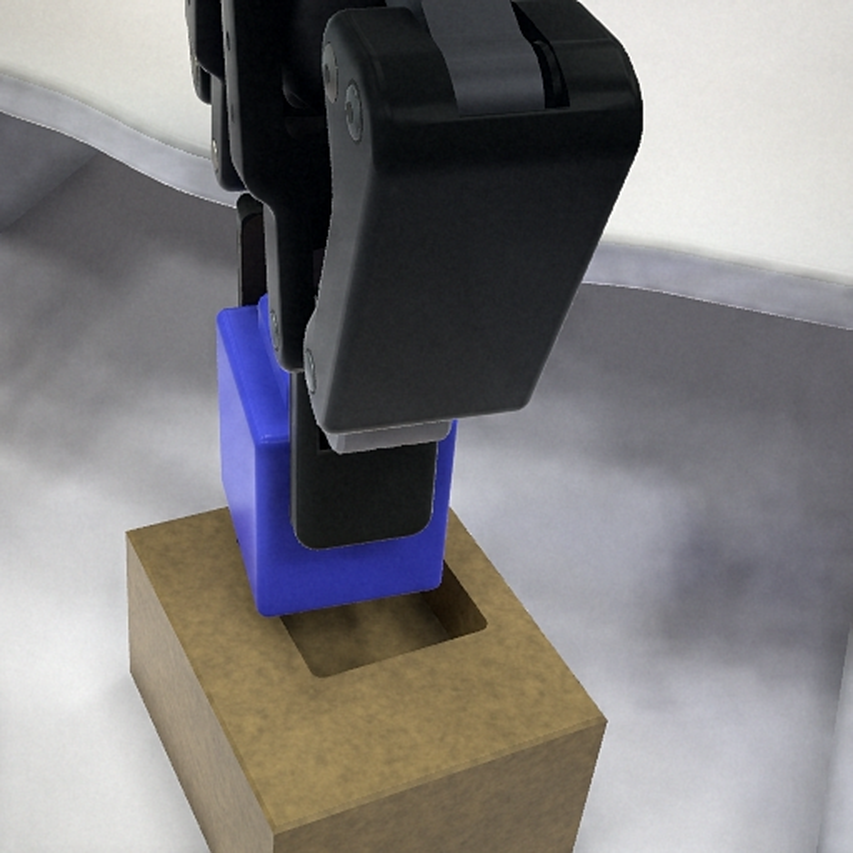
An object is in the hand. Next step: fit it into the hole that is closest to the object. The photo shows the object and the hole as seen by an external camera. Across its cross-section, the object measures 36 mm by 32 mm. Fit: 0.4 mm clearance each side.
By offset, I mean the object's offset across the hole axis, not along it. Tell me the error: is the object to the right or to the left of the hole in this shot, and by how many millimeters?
To the left, 6.3 millimeters
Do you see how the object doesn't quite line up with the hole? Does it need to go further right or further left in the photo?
It needs to go further right.
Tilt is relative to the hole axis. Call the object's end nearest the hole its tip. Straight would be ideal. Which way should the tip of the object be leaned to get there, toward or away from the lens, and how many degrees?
Toward the lens, 2°
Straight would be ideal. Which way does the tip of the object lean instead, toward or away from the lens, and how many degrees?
Away from the lens, 2°
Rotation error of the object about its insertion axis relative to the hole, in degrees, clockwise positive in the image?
+10
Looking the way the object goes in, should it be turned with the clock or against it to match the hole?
Against it
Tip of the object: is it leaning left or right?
Right.
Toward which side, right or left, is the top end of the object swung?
left
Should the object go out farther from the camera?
No
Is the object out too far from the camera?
Yes
